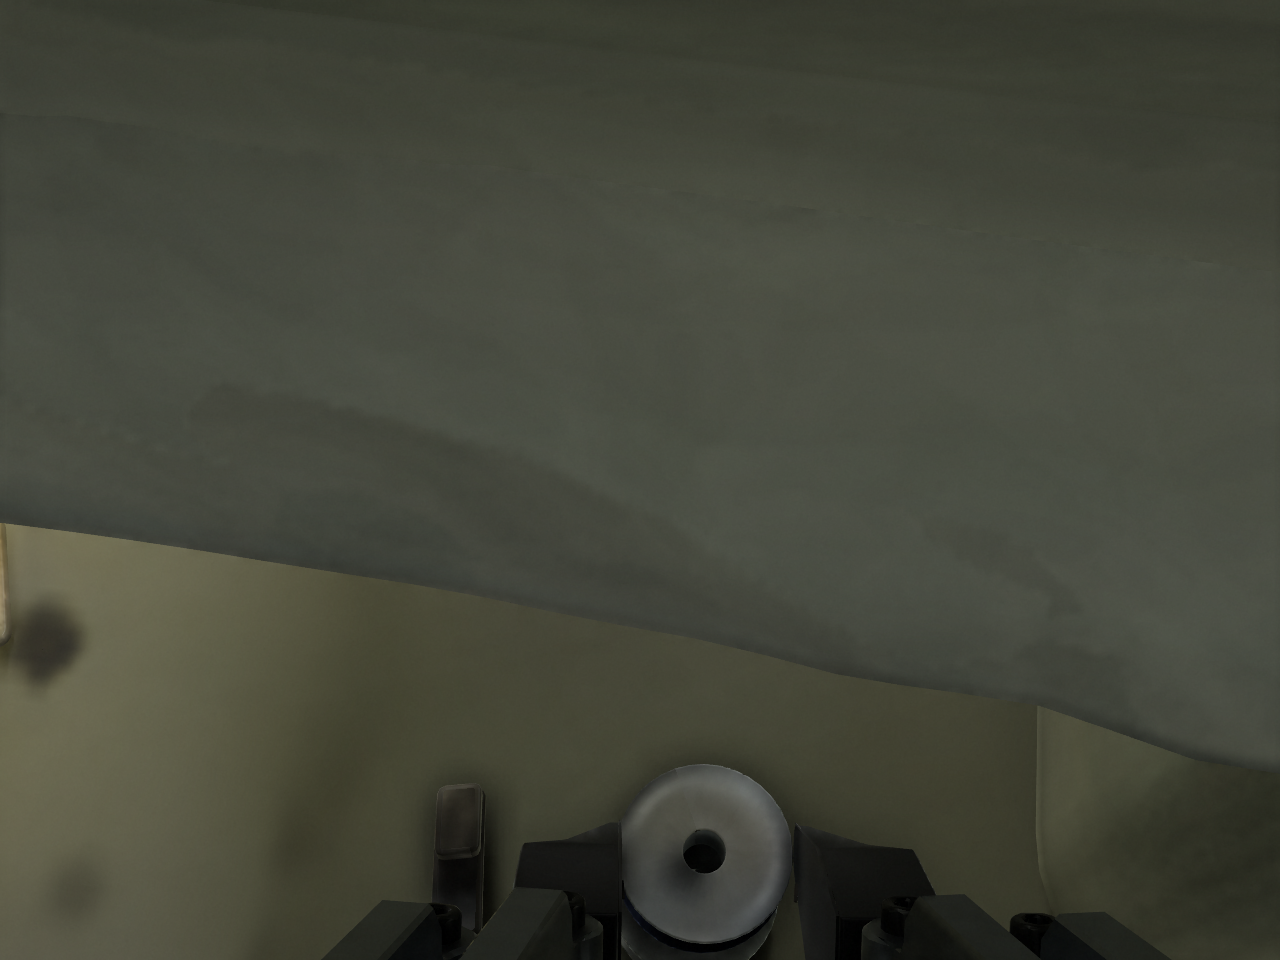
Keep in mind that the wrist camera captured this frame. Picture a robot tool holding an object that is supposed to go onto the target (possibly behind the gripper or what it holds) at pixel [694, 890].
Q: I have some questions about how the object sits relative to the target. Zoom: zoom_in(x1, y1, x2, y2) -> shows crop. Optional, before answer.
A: zoom_in(580, 640, 900, 960)
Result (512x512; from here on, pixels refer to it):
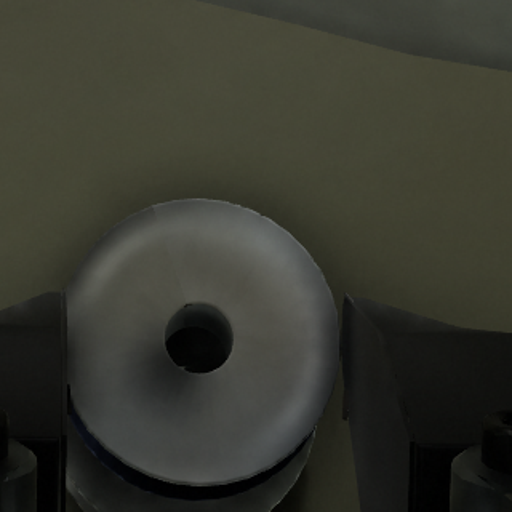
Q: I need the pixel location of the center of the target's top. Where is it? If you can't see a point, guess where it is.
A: (182, 400)
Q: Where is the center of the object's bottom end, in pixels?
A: (193, 360)
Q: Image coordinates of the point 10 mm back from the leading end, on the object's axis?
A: (198, 339)
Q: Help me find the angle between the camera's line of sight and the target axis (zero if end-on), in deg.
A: 9
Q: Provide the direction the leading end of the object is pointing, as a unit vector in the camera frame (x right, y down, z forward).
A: [-0.01, 0.42, 0.91]
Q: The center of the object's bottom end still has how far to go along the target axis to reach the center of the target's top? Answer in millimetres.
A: Can't tell exactly when looking along the axis: about 0 to 6 mm. A look from the side would settle it.
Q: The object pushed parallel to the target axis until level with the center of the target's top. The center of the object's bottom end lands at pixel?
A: (192, 364)
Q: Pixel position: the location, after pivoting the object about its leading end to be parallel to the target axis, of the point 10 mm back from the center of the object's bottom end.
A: (201, 343)
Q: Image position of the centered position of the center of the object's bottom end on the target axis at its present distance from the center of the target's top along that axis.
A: (184, 397)
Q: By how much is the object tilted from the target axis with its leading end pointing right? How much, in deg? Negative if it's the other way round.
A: 1
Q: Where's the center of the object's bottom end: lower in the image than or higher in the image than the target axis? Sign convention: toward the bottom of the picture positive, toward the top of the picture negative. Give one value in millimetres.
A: -3.3
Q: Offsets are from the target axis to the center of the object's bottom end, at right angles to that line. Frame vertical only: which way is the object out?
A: Toward the top
